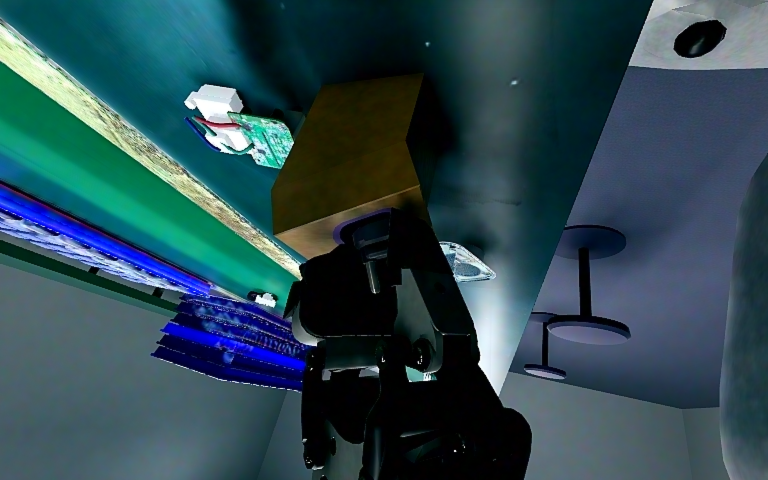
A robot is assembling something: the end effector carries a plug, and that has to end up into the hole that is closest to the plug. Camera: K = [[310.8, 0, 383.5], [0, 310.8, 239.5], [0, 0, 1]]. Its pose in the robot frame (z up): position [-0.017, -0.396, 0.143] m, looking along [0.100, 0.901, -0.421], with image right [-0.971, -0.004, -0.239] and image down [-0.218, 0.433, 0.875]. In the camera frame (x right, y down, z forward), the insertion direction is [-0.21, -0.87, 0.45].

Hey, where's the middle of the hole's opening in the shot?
(373, 230)
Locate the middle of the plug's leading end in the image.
(383, 227)
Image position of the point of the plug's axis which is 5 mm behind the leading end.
(385, 237)
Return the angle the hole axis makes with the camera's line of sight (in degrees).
61°
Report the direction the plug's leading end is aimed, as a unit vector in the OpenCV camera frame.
[-0.21, -0.95, 0.23]
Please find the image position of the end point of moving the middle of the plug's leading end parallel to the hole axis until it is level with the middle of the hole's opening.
(381, 220)
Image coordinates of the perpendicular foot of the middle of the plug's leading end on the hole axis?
(374, 237)
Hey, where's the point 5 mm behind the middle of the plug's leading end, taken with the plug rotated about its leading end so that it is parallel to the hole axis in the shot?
(385, 236)
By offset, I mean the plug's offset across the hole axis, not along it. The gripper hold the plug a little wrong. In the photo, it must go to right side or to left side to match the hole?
Left side
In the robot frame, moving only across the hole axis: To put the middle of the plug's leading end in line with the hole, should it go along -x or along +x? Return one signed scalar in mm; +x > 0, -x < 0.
3.8
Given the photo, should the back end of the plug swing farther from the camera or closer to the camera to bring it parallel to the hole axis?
Closer
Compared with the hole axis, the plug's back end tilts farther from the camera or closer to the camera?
Farther
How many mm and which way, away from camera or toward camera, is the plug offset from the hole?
7.9 mm toward the camera.
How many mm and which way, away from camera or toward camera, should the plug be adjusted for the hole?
7.9 mm away from the camera.
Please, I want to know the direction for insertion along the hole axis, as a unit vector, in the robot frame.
[0.44, 0.03, -0.90]
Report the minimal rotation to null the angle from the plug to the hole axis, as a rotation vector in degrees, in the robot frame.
[12, 1, 6]
